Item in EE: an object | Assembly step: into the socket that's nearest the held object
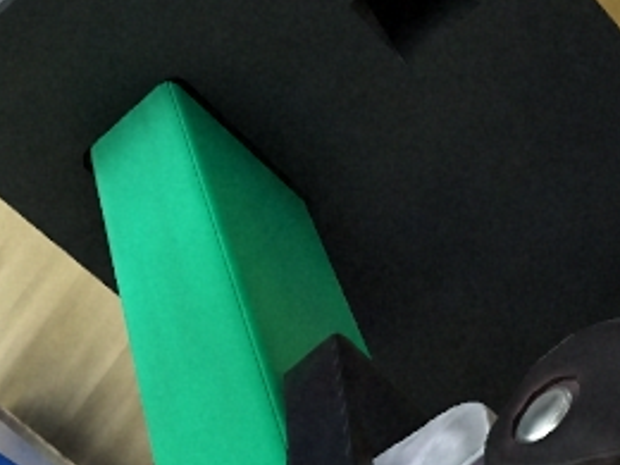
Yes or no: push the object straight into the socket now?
No. Shift the object 2 mm farther from the camera. Then push it straight in.

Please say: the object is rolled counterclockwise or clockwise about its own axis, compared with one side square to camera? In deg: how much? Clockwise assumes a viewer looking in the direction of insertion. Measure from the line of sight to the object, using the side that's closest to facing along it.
Counterclockwise, 27 degrees
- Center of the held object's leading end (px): (200, 180)
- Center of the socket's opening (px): (204, 187)
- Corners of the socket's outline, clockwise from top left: (75, 159), (174, 70), (327, 214), (232, 296)
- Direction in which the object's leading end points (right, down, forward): [-0.19, -0.47, 0.86]
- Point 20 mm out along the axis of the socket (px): (229, 264)
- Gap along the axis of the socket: 1 mm
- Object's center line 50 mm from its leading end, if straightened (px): (270, 399)
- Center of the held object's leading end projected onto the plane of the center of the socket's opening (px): (199, 176)
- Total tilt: 0 degrees
